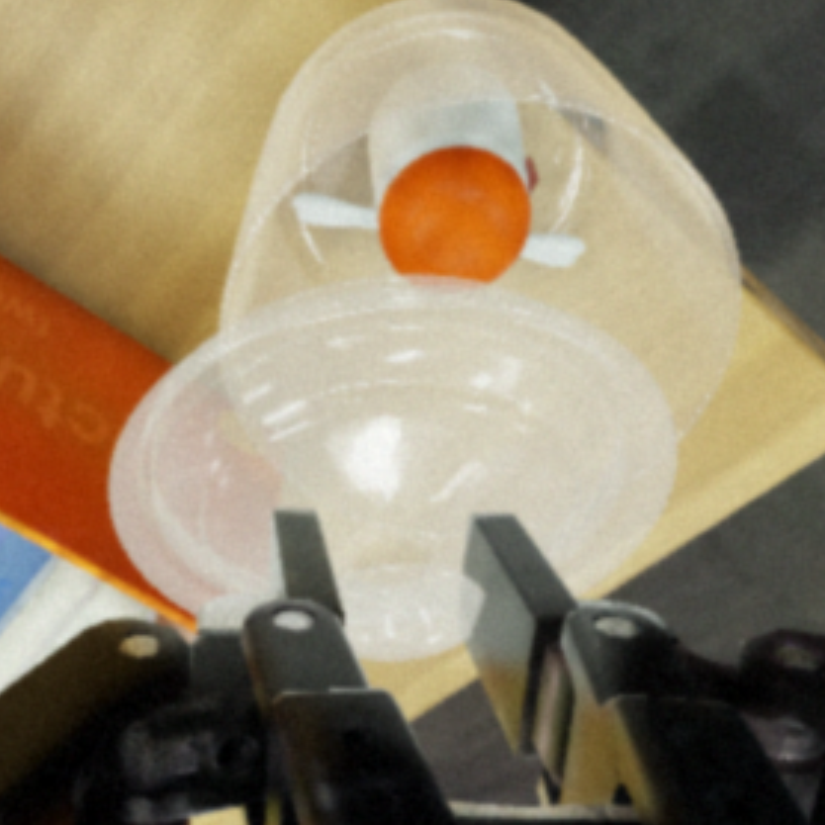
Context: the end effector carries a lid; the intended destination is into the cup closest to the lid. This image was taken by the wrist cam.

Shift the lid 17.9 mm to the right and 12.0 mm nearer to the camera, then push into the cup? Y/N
No. Tilt the lid's back end 2 deg to the left and 13 deg nearer to the camera, pivoting on its leading end. Then make that move, and slide it straight in.

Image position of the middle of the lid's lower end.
(378, 460)

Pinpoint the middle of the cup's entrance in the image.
(468, 347)

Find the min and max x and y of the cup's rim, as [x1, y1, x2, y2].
[229, 101, 732, 532]

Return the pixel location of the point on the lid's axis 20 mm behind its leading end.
(389, 551)

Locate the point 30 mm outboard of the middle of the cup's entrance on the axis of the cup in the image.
(488, 443)

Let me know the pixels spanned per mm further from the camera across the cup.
4.9

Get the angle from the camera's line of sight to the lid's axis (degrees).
49

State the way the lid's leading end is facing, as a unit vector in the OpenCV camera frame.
[0.03, -0.75, 0.66]

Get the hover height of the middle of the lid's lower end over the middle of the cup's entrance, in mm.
14.5

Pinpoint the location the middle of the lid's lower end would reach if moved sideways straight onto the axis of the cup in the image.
(477, 390)

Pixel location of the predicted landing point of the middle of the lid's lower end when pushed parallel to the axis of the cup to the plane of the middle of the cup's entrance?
(375, 415)
